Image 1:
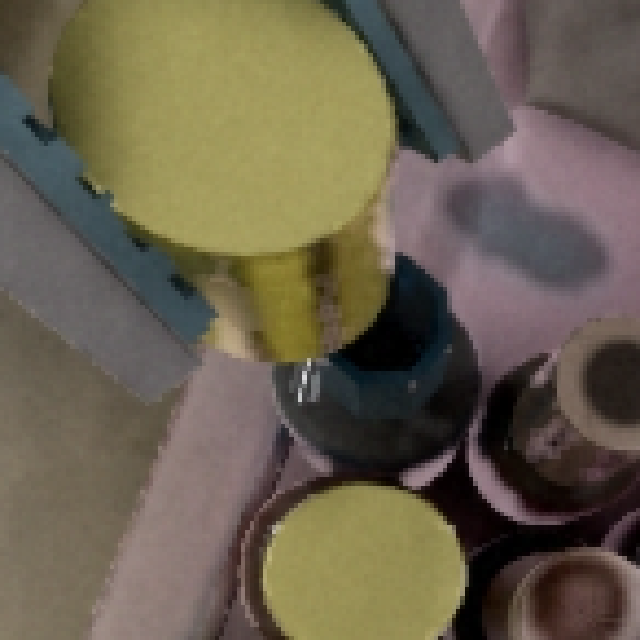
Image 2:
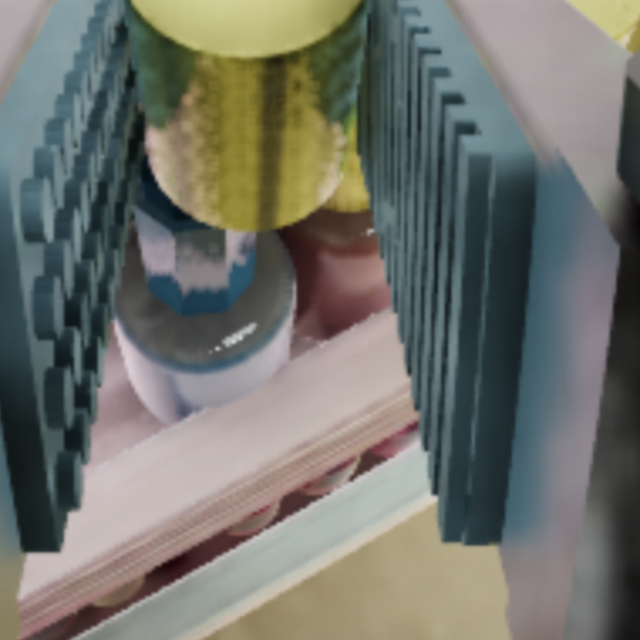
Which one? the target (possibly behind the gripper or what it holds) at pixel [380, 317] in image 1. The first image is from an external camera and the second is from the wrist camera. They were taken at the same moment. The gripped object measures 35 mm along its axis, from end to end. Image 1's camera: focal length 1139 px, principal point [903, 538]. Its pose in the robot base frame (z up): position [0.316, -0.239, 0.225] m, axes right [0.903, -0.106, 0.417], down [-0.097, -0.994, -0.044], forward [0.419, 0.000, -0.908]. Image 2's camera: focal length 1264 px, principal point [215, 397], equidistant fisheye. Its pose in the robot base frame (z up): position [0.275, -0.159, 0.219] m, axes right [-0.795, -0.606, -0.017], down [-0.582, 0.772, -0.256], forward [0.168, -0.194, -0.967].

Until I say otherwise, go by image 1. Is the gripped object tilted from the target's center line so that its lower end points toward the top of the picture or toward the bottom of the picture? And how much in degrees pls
Down, 1°
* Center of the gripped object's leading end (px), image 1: [272, 254]
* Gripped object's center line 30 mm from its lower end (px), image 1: [238, 135]
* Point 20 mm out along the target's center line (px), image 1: [380, 273]
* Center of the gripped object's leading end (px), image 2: [248, 139]
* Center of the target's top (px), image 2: [191, 172]
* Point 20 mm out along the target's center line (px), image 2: [185, 93]
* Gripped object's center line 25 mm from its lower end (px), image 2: [247, 12]
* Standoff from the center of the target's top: 22 mm
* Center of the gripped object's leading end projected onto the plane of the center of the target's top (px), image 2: [247, 222]
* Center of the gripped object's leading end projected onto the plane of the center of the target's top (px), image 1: [289, 307]

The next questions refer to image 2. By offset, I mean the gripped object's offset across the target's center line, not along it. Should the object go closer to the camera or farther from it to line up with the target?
Farther
